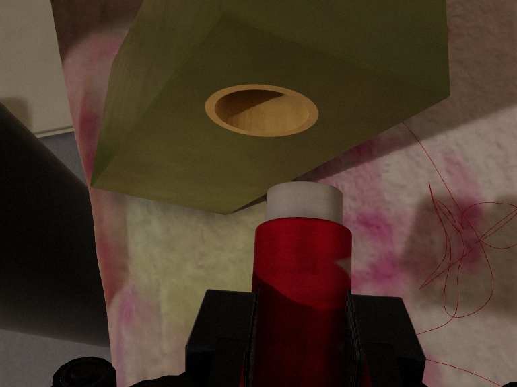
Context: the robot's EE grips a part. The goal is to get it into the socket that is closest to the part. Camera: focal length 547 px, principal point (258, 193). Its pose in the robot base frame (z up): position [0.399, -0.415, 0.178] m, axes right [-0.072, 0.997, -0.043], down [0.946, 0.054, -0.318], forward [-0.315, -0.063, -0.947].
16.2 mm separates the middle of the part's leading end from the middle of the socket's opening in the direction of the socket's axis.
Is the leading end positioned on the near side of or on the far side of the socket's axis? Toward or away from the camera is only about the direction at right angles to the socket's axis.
far side
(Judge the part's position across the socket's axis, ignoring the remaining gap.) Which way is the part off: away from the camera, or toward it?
away
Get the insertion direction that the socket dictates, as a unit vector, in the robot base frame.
[-1.00, 0.00, 0.00]
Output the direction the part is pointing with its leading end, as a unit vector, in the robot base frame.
[-1.00, -0.01, -0.01]
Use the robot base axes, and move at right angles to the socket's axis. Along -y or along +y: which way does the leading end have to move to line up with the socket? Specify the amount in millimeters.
9 mm -y
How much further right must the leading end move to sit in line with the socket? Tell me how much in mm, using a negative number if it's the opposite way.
-9
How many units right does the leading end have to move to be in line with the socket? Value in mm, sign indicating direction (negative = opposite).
-9
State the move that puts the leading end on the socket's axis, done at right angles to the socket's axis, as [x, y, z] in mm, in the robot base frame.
[0.0, -9.4, 1.4]
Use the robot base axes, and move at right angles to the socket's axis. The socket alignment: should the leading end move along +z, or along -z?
+z
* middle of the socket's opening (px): (261, 113)
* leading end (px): (304, 193)
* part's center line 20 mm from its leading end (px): (300, 298)
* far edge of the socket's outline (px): (262, 132)
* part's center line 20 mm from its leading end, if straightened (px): (299, 298)
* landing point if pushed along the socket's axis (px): (308, 118)
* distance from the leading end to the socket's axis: 10 mm
